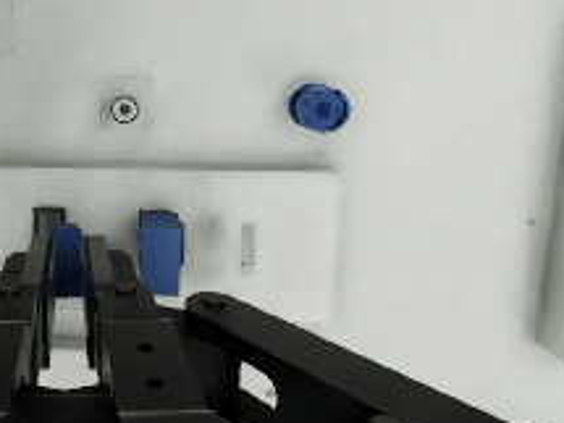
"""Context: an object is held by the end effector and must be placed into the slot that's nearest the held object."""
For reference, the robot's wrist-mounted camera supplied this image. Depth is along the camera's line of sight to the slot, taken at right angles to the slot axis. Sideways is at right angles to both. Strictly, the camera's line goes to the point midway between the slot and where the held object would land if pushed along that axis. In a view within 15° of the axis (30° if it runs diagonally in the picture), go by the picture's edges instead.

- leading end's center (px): (68, 249)
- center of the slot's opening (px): (50, 240)
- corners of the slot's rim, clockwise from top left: (38, 212), (60, 213), (61, 267), (40, 266)
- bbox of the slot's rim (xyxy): [38, 212, 61, 267]
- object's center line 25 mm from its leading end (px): (66, 280)
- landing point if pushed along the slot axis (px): (69, 248)
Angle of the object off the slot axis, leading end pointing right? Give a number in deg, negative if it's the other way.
-7
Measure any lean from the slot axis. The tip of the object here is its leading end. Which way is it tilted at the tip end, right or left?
left
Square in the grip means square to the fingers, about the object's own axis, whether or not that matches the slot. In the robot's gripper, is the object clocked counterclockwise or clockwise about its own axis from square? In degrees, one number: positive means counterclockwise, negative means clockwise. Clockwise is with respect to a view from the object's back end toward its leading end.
0
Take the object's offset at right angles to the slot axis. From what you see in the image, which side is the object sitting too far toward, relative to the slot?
The right
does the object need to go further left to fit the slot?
yes
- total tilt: 8°
